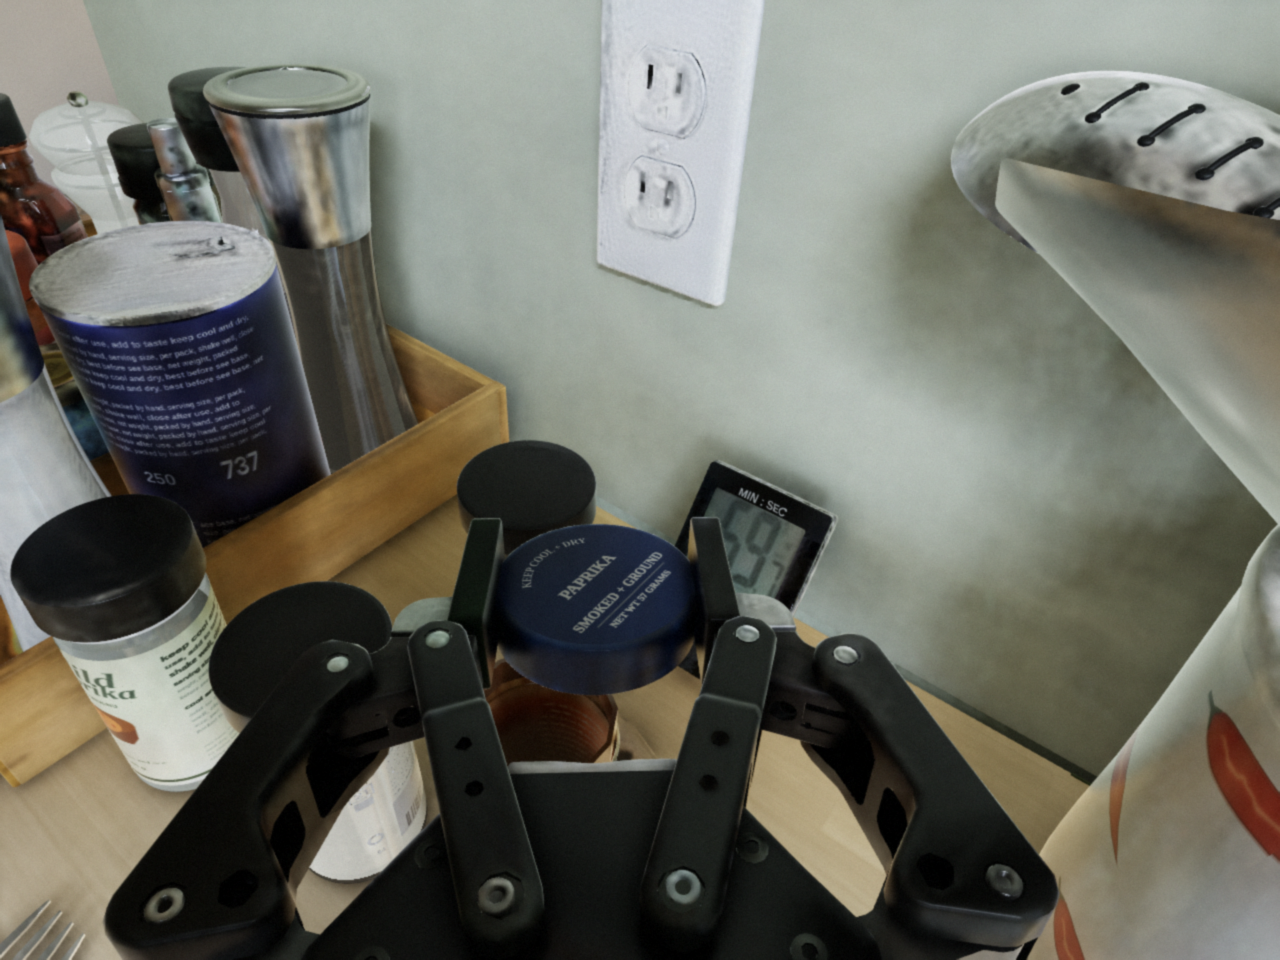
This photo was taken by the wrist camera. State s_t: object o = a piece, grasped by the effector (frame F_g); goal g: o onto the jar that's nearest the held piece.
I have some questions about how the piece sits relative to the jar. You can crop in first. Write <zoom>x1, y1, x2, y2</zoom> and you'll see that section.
<zoom>370, 410, 890, 930</zoom>
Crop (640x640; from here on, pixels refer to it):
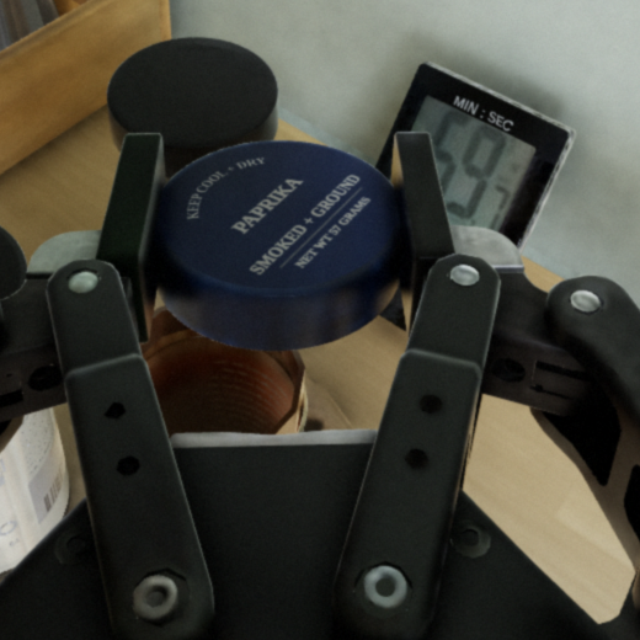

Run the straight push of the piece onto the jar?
Not yet. Tilt the piece's top 9.9° towards the camera, pivoting on its bottom. Shift the piece 15.3 mm left and 1.6 mm towards the camera. Then guide it straight on.

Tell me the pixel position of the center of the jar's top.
[207, 373]

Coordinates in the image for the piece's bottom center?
[278, 260]

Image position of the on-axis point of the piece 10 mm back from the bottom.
[278, 221]

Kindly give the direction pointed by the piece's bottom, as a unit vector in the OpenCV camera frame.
[-0.02, 0.86, 0.51]

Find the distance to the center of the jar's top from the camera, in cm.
23.3 cm

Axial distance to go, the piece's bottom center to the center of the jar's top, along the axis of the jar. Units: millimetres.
36.5 mm

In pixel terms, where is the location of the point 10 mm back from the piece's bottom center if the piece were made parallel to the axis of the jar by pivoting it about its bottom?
[279, 228]

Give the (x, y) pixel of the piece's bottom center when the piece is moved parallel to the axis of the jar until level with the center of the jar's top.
[275, 364]

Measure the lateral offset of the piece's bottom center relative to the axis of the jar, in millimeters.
15.4 mm
